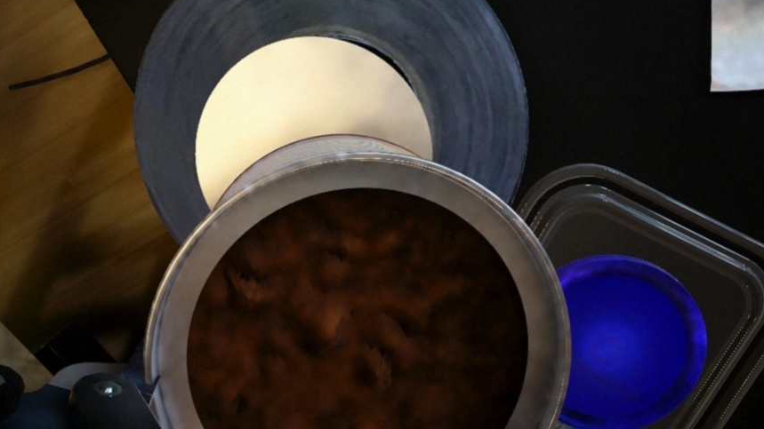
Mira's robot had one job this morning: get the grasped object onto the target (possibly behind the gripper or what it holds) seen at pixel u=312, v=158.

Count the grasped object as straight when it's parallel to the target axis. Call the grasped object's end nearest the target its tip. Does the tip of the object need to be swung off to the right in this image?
Yes.
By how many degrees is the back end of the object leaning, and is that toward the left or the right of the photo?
8°, toward the right.
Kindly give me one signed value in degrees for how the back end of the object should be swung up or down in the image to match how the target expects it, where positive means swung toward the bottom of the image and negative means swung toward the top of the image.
+3°
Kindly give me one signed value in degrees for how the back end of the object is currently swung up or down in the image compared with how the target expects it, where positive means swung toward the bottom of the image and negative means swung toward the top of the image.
-3°
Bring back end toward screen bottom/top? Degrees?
Toward screen bottom, 3°
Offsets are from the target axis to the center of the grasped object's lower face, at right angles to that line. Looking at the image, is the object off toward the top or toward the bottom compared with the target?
It's off toward the bottom of the image.
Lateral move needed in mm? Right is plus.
-9.1 mm
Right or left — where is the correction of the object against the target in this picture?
Left
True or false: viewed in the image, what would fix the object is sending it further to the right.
False
